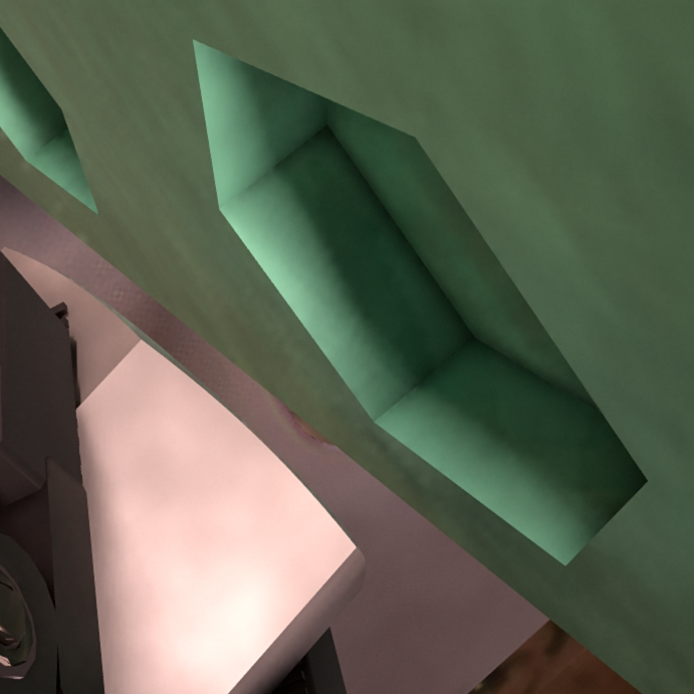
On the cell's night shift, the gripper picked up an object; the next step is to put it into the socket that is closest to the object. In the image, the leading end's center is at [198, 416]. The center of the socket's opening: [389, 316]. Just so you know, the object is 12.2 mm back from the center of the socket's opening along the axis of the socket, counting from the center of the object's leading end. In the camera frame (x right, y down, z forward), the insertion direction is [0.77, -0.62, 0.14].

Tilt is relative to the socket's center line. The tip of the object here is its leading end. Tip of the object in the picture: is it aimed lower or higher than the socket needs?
higher
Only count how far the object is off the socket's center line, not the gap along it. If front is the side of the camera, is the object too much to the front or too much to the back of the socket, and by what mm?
Too much to the back, 13.1 mm.
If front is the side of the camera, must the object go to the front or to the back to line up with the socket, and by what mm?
To the front, 13.1 mm.
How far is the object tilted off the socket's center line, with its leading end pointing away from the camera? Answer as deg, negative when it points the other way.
-2
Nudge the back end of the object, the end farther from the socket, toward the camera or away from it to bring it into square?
Toward the camera
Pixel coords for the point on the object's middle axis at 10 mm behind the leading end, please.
[108, 515]
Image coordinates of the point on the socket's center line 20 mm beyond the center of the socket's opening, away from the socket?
[153, 510]
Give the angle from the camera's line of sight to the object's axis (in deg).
84
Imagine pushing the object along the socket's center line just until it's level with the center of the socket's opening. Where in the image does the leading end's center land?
[319, 317]
